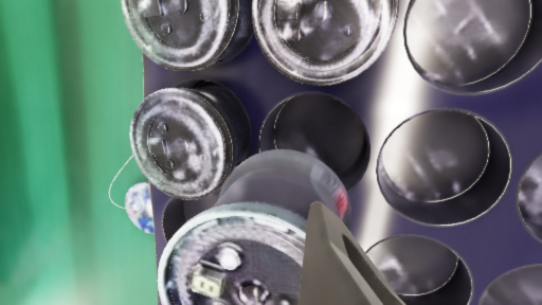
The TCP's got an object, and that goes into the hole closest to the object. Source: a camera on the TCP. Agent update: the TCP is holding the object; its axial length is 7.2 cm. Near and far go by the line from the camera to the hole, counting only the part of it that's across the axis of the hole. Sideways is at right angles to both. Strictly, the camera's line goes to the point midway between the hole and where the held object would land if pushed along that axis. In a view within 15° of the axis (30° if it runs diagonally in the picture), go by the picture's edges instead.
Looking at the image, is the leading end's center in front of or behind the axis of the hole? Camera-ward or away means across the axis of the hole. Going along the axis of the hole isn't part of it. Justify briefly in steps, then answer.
Leading end at (285, 209), hole at (311, 149)
Gap along the axis ≈ 50.0 mm
Pushed straight in, it lands at (302, 177)
Its miss has a component of 29.0 px away from the viewer
Scale that way ≈ 1.39 px/mm
Offset = 29.0 / 1.39 = 20.9 mm
=> Behind
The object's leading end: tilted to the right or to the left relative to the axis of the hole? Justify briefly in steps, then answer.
Leading end at (285, 209)
50 mm back along its center line: (264, 264)
If it were straight, that would be at (256, 263)
The difference has a component of 7.5 px to the right
At about 2.44 px/mm, that's 7.5 / 2.44 = 3.1 mm
Its tail end leans asin(3.1 / 50) = 4° that way, so its leading end points to the left
=> Left
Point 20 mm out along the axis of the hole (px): (306, 158)
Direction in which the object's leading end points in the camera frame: [0.21, -0.30, 0.93]
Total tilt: 4°
